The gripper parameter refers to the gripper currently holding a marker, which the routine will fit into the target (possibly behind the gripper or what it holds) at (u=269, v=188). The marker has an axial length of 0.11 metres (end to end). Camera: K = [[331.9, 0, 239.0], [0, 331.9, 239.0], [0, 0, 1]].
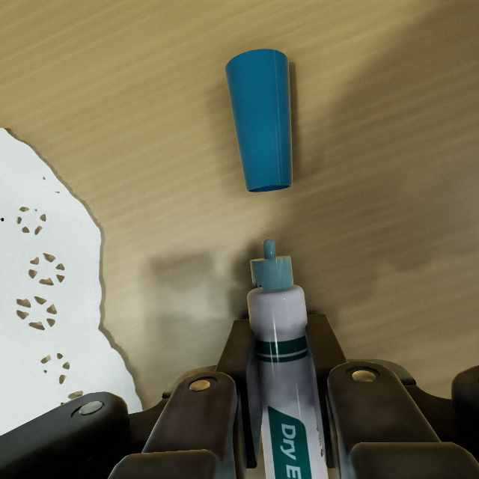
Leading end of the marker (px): (267, 238)
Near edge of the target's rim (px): (269, 185)
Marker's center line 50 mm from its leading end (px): (288, 410)
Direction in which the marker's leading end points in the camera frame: [-0.12, -0.99, 0.00]
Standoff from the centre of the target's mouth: 14.0 mm
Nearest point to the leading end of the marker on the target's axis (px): (274, 238)
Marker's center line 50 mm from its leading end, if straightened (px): (286, 408)
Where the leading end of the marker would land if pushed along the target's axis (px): (262, 190)
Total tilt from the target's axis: 1°
